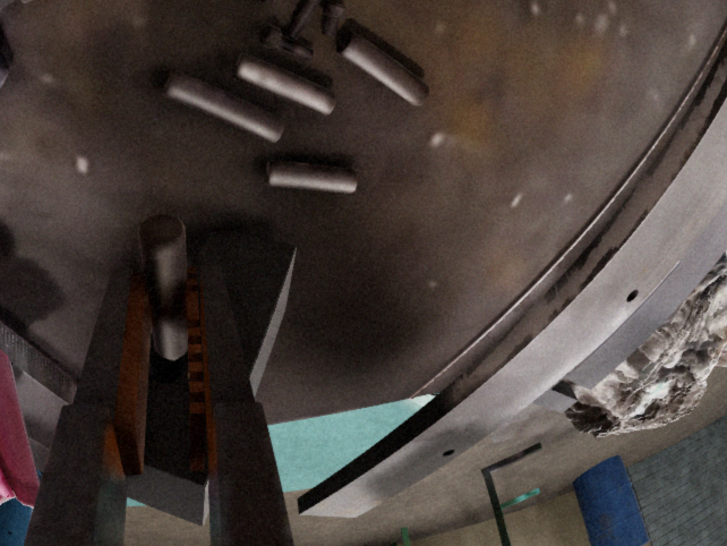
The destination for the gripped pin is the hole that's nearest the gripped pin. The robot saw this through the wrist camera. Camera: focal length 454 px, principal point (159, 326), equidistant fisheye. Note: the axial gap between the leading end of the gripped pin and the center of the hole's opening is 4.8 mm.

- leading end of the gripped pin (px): (172, 356)
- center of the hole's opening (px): (166, 368)
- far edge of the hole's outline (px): (165, 354)
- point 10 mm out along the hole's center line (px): (164, 343)
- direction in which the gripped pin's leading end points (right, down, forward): [0.07, 0.57, 0.82]
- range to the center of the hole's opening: 11.8 cm
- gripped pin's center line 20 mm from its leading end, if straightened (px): (168, 300)
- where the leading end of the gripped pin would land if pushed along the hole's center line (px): (173, 368)
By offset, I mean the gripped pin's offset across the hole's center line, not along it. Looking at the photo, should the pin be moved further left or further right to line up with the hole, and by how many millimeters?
Further left, 1.9 mm
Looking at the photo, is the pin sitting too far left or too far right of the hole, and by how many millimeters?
Too far right, 1.9 mm
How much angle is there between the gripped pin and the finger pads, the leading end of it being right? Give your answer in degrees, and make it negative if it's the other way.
0.7
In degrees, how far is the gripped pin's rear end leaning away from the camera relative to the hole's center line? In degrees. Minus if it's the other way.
-7.3
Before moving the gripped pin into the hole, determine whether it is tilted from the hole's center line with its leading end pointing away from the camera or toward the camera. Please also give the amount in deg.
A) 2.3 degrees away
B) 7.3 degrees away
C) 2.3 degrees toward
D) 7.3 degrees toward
B
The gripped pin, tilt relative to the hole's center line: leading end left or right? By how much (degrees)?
0.6 degrees right
